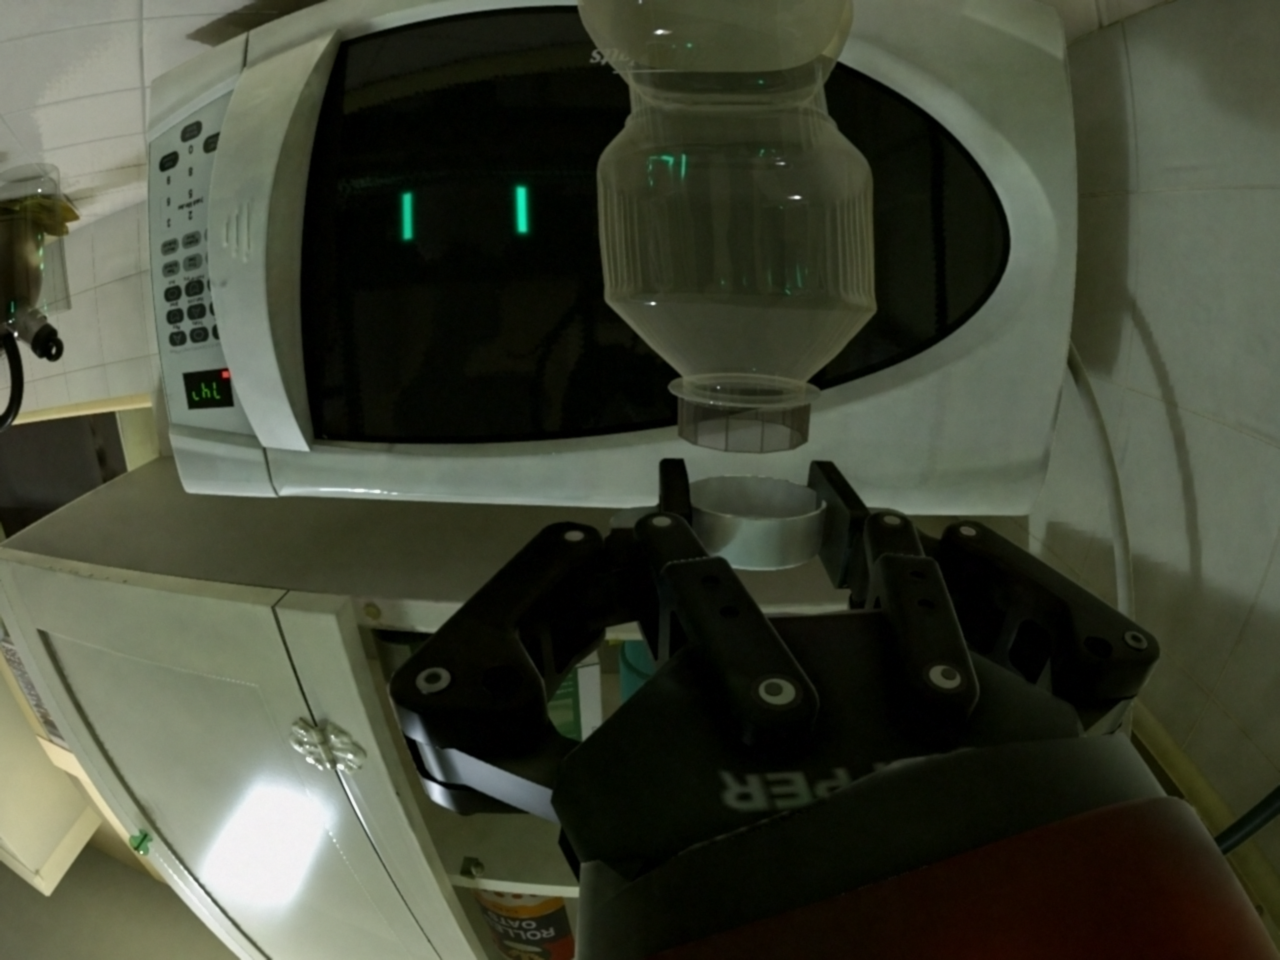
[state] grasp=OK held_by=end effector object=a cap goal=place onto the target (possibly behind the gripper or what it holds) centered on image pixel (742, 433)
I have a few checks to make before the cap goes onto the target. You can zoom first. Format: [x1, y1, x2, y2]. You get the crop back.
[630, 330, 910, 610]
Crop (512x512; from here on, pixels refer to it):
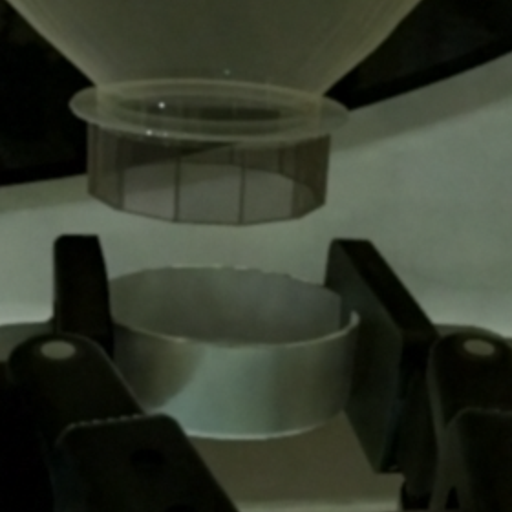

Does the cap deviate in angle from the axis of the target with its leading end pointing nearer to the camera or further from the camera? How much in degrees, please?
4° further

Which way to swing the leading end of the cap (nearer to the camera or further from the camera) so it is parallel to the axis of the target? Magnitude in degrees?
4° nearer
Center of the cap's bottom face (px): x=226, y=301
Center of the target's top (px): x=206, y=190
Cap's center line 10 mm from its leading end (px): x=221, y=363
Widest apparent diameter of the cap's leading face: 267 px
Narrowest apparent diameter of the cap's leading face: 81 px
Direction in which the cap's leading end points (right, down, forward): [0.01, -0.96, -0.28]
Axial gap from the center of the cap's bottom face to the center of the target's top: 17 mm
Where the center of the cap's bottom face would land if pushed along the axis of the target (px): x=233, y=190
